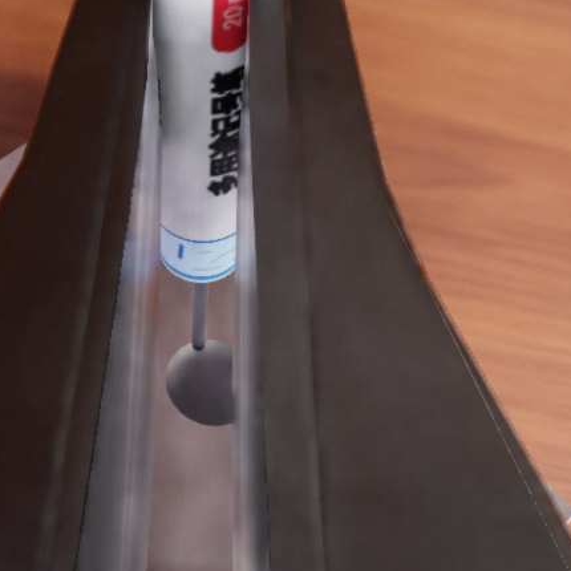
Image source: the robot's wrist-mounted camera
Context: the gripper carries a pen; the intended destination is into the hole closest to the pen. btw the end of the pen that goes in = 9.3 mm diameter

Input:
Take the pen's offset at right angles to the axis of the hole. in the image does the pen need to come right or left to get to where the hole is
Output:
right

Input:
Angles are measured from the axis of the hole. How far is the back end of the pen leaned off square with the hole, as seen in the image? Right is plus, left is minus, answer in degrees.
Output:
-9°

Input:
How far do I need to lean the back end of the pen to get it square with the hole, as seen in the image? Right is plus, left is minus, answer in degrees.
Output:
9°

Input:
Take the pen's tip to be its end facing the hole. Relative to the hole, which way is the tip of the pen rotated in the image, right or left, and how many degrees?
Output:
Right, 9 degrees

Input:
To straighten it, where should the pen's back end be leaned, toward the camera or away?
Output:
It should be leaned away from the camera.

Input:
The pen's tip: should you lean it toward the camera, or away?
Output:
toward

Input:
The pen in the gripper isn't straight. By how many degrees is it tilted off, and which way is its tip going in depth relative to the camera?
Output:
4°, tip away from the camera

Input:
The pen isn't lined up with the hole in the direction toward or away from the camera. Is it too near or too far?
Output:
Too far

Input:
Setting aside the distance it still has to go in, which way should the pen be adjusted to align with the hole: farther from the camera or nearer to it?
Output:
Nearer

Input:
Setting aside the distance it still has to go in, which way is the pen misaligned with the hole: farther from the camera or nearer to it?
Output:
Farther
